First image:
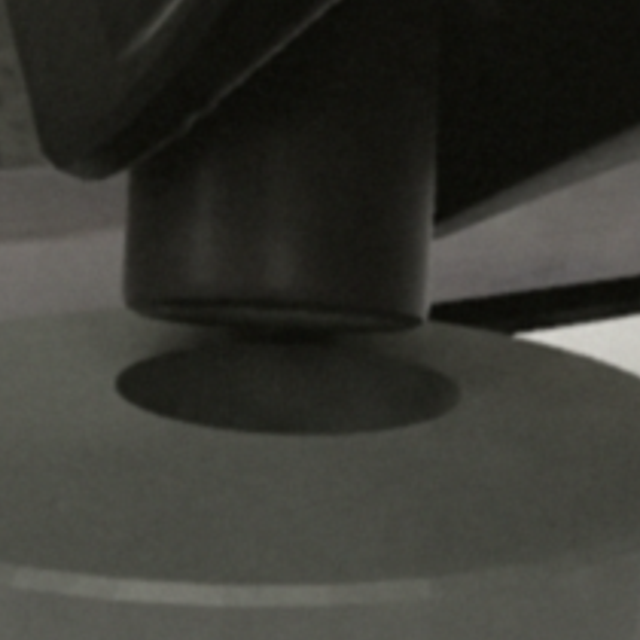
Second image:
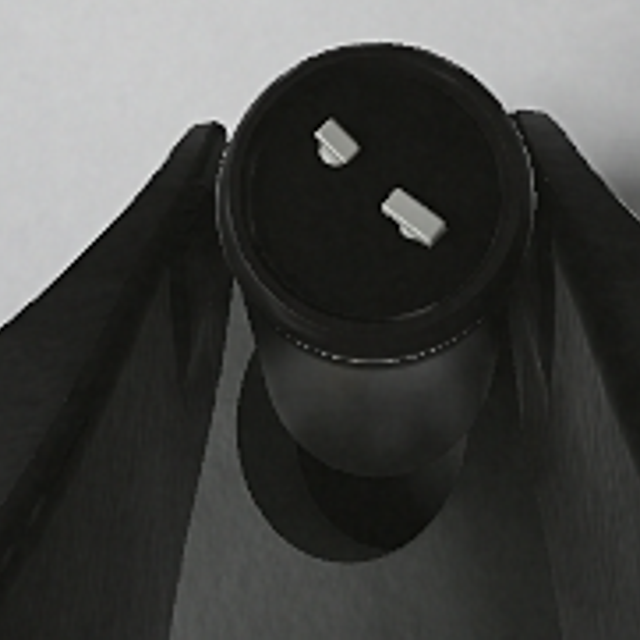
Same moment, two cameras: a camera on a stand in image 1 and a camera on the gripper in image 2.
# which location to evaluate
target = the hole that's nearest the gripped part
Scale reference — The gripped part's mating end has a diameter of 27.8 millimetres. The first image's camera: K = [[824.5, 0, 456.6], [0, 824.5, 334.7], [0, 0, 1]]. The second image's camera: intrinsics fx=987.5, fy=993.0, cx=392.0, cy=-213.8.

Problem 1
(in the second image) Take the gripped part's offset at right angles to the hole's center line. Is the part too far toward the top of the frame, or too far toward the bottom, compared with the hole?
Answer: Too far toward the top
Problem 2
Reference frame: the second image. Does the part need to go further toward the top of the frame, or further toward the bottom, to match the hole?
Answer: Further toward the bottom
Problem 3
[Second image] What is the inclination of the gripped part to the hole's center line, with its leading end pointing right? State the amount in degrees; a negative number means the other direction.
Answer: -11
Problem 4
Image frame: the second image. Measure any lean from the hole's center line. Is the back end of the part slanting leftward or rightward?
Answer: It slants rightward.
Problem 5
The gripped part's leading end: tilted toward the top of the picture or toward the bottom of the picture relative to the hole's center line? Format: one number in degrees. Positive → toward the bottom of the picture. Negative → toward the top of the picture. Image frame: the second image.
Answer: +11
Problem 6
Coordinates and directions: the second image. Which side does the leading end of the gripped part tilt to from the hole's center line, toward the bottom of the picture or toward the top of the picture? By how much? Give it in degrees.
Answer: 11 deg down
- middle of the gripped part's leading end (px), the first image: [280, 322]
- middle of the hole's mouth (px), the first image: [295, 380]
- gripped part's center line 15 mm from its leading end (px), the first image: [288, 165]
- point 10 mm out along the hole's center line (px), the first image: [301, 264]
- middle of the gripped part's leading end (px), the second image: [379, 343]
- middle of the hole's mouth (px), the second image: [350, 412]
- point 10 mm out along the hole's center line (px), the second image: [330, 407]
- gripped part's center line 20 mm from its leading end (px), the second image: [377, 279]
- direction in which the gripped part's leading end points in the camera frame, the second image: [0.00, 0.72, 0.69]
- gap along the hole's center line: 3.4 mm
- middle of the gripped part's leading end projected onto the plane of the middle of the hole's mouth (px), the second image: [384, 346]
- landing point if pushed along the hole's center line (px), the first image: [278, 358]
